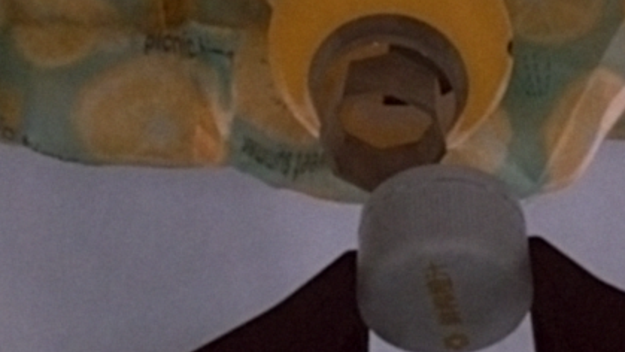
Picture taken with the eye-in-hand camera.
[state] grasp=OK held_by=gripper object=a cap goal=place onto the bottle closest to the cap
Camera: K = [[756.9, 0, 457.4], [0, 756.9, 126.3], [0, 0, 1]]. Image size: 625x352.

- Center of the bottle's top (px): (383, 144)
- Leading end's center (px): (441, 225)
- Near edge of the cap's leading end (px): (446, 162)
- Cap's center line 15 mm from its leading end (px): (445, 287)
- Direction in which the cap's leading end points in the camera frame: [-0.06, -0.62, 0.78]
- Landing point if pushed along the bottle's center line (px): (440, 176)

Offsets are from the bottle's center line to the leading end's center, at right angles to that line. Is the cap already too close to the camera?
No

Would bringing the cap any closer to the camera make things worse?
No

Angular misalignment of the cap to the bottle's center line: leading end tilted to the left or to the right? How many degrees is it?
Left, 2°

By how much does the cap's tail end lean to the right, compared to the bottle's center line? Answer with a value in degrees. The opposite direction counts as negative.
2

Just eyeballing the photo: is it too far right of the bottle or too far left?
It's too far right.

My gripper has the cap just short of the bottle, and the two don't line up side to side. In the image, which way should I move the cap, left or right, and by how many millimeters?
Left, 11.8 mm

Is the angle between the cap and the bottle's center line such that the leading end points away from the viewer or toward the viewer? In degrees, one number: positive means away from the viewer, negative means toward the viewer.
-7

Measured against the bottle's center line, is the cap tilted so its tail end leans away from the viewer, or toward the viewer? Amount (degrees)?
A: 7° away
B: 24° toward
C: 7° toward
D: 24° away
A
